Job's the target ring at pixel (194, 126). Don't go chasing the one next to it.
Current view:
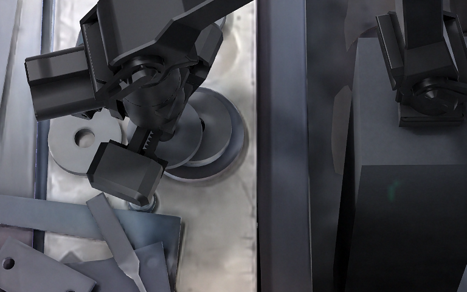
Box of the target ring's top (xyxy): [156, 91, 231, 161]
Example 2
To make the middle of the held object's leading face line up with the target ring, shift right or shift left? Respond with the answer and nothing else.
Right
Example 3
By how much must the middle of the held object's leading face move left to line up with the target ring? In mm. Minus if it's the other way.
-29.3
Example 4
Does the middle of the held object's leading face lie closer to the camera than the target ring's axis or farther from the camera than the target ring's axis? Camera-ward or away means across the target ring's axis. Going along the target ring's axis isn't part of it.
Closer
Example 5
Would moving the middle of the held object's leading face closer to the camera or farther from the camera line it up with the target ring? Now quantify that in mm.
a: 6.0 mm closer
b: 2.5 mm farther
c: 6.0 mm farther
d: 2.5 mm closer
c
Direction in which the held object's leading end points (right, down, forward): [0.11, 0.35, 0.93]
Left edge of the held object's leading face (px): x=128, y=140
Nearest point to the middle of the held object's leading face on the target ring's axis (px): x=193, y=124
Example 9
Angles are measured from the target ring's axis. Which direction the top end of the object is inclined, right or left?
It is inclined to the left.
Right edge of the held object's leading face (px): x=202, y=127
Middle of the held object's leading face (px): x=165, y=134
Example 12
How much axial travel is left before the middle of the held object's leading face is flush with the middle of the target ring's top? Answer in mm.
Can't tell exactly from this far: about 0 to 133 mm. A closer look would help.
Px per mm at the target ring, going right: 1.0
